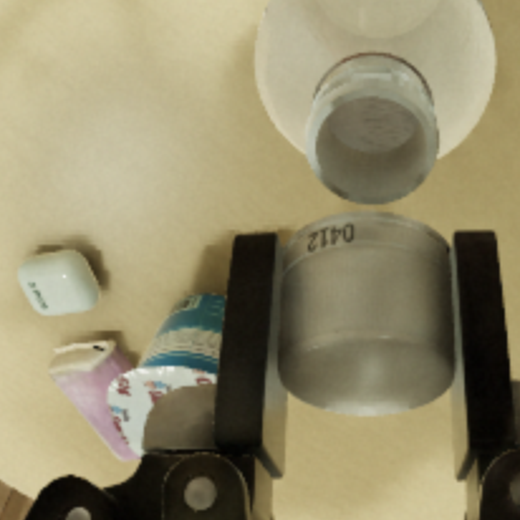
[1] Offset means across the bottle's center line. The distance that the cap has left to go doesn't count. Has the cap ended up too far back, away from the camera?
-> Yes

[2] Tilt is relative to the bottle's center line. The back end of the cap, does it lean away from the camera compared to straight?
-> Yes

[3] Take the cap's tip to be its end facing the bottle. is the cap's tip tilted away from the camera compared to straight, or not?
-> no

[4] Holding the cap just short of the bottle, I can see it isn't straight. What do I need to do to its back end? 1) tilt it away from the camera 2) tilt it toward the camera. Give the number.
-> 2
